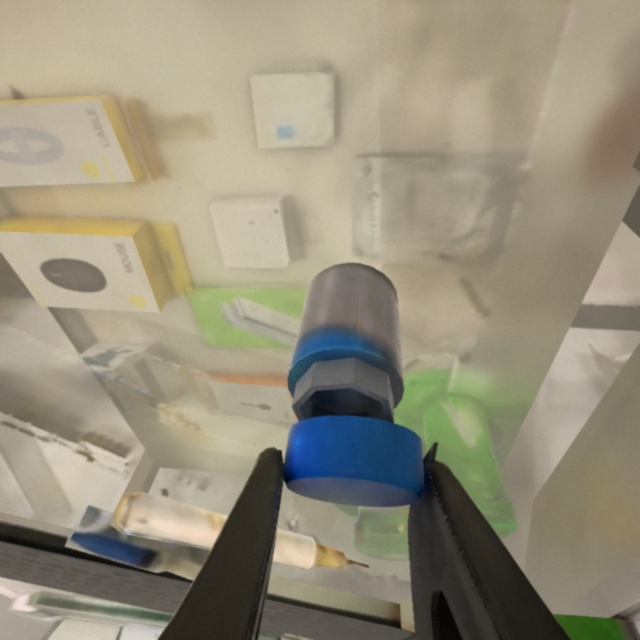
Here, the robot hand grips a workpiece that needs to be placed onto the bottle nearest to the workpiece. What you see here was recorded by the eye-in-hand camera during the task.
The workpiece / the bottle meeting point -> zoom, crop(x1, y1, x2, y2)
crop(230, 310, 460, 540)
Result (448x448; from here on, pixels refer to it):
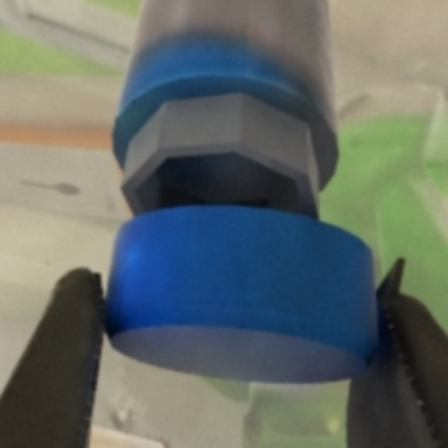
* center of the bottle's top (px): (219, 206)
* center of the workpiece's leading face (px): (241, 253)
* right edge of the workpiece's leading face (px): (372, 265)
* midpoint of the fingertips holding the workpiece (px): (234, 316)
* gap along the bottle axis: 4 mm
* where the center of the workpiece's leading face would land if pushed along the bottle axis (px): (243, 222)
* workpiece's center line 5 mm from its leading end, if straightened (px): (239, 299)
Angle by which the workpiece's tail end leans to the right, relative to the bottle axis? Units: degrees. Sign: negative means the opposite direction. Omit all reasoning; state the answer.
-0.1
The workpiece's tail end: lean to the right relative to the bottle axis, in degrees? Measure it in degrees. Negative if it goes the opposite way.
-0.1
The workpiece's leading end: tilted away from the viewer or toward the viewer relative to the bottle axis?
toward
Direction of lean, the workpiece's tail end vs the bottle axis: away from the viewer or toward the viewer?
away
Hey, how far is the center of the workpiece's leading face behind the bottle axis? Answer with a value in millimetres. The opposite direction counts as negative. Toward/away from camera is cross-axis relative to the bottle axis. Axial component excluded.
2
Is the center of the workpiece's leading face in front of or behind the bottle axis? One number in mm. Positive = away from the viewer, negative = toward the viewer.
2
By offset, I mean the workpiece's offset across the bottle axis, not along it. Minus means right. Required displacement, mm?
3 mm
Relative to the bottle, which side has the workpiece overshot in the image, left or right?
Right
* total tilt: 13.8°
